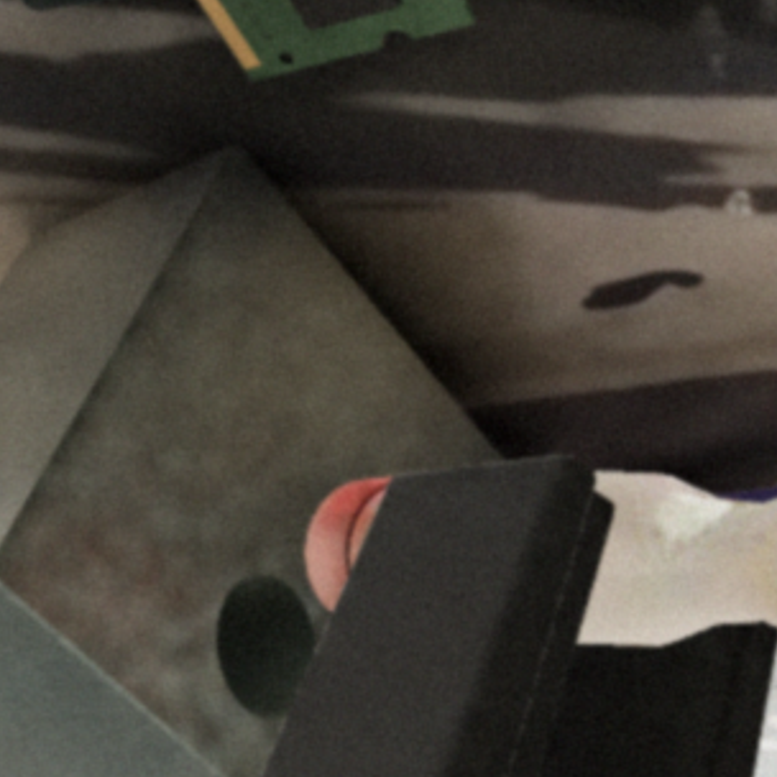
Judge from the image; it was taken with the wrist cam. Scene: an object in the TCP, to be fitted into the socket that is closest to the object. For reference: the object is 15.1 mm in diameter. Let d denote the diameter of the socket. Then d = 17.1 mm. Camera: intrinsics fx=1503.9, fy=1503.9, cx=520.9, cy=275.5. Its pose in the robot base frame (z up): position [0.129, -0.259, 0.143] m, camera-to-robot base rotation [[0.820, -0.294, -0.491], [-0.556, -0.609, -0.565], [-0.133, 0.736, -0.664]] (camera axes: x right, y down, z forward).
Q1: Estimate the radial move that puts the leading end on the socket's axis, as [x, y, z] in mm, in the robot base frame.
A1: [0.0, -13.0, -0.3]
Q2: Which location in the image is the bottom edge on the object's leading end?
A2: (367, 620)
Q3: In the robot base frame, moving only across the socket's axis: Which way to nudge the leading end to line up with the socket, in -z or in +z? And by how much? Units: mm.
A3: 0 mm
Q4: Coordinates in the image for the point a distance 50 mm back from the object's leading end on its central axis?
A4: (696, 559)
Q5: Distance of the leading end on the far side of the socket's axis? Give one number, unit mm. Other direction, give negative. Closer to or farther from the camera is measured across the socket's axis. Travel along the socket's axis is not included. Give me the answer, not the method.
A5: -10
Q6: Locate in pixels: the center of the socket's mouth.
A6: (268, 645)
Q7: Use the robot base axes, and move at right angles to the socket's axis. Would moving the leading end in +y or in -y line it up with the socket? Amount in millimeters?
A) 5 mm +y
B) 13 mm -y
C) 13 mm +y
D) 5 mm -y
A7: B
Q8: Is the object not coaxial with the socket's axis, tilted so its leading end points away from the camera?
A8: Yes
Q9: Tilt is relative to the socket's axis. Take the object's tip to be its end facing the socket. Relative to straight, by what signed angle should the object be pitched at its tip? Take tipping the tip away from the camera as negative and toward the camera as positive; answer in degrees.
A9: +20°
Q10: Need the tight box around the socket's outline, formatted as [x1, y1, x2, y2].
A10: [216, 573, 316, 720]
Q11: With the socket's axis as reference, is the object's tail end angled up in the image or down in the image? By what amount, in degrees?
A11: Down, 9 degrees
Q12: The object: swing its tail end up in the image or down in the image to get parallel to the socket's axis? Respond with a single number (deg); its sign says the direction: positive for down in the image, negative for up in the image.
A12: -9
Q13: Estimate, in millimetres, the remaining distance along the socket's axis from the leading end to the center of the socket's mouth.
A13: 25 mm
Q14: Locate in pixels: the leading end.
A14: (358, 550)
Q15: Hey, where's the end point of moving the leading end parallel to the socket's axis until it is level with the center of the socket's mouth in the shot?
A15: (193, 594)
